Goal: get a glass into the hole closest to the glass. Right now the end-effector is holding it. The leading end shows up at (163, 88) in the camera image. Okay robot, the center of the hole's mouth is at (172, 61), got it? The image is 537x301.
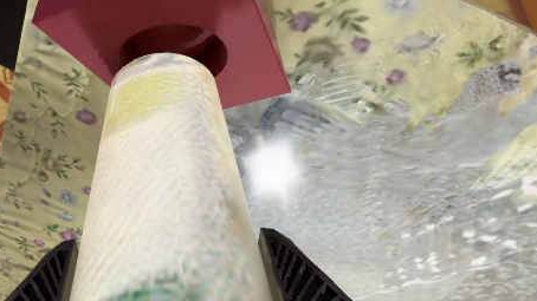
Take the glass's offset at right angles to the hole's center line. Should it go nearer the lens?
Yes
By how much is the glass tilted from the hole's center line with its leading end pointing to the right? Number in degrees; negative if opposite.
-1
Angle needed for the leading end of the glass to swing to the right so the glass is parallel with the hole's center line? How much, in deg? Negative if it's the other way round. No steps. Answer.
1
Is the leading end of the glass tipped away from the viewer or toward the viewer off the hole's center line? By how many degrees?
Away, 10°
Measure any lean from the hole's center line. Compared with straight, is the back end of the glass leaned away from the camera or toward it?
Toward the camera
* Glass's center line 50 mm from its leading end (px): (166, 176)
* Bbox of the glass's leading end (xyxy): [113, 51, 213, 118]
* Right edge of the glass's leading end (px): (213, 86)
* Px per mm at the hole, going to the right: 1.9
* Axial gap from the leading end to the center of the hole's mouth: 9.2 mm
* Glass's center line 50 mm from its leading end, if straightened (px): (165, 185)
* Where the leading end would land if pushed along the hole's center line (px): (163, 74)
